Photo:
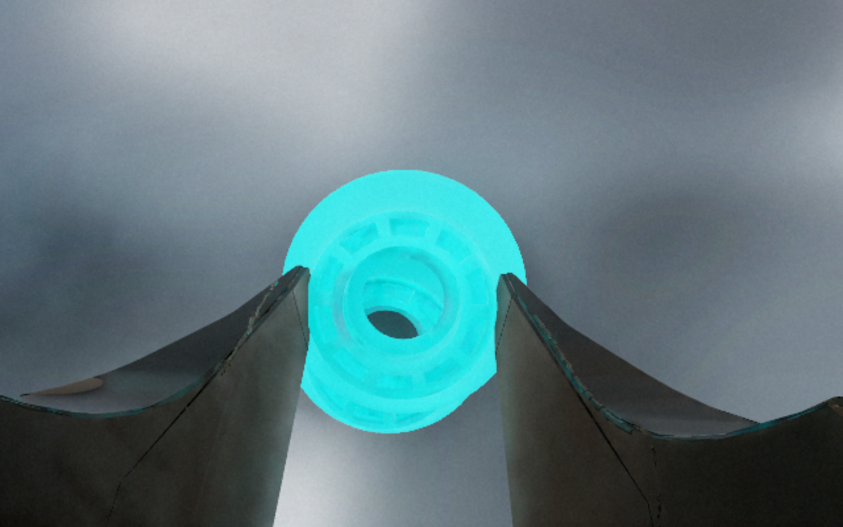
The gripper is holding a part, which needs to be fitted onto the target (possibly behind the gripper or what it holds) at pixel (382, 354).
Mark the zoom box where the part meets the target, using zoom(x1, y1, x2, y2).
zoom(140, 7, 660, 527)
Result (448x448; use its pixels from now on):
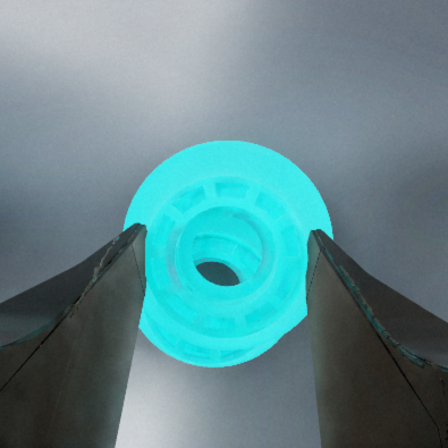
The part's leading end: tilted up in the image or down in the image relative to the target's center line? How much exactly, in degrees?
3 degrees down
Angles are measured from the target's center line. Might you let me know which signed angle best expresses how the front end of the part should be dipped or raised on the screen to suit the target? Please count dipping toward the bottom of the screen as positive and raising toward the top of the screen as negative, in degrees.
-3°
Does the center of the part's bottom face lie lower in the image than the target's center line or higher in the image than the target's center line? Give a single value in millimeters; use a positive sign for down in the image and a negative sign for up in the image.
-17.5
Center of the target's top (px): (209, 299)
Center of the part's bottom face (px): (227, 246)
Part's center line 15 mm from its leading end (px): (226, 252)
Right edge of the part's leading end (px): (332, 246)
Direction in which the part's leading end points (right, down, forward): [0.00, -0.08, 1.00]
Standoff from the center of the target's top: 4.2 mm
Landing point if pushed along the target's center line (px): (228, 243)
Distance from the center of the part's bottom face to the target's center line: 18.5 mm
